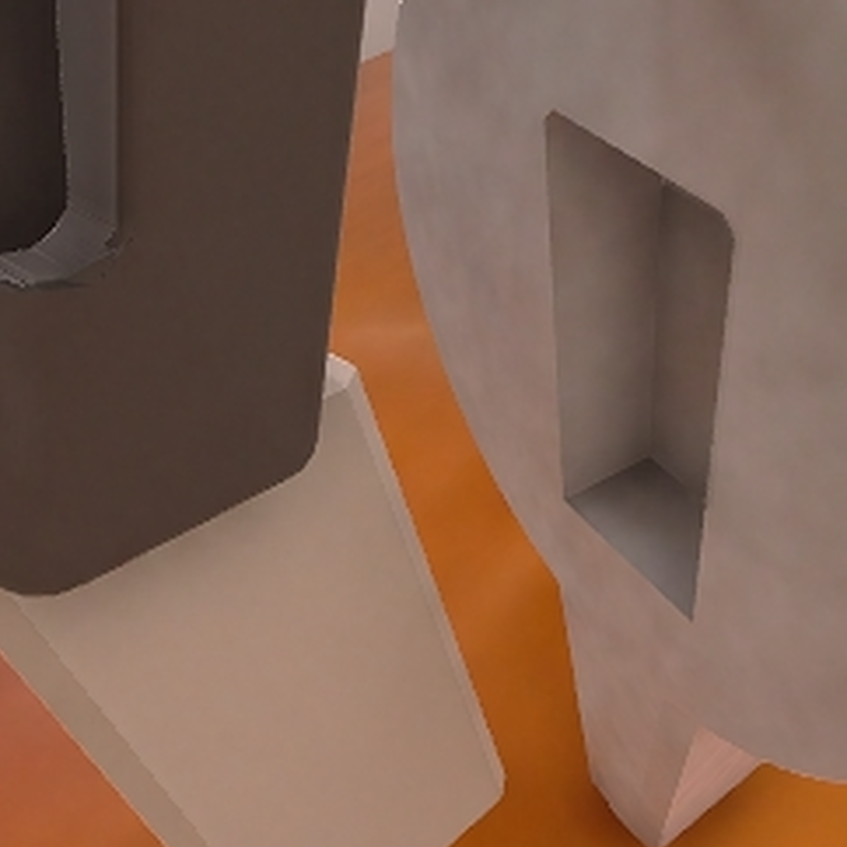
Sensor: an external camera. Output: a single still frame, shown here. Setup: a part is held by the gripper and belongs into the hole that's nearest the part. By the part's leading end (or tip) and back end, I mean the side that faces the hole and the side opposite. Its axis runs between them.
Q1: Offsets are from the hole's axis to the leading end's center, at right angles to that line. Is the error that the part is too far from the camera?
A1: Yes

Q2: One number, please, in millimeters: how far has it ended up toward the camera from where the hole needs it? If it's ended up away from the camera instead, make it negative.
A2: -4.6 mm

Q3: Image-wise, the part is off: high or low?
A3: Low

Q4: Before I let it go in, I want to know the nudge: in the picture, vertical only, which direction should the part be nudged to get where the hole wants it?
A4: Up

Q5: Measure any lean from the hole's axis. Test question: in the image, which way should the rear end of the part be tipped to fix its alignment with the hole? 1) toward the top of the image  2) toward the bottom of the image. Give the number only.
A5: 1

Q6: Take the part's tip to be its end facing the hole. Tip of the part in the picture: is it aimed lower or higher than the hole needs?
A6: higher

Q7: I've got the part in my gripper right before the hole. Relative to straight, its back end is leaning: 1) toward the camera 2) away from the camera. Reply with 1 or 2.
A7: 1

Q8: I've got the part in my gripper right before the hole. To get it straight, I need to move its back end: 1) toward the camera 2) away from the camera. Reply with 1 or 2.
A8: 2

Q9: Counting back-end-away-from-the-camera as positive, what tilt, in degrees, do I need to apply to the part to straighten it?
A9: 5 degrees
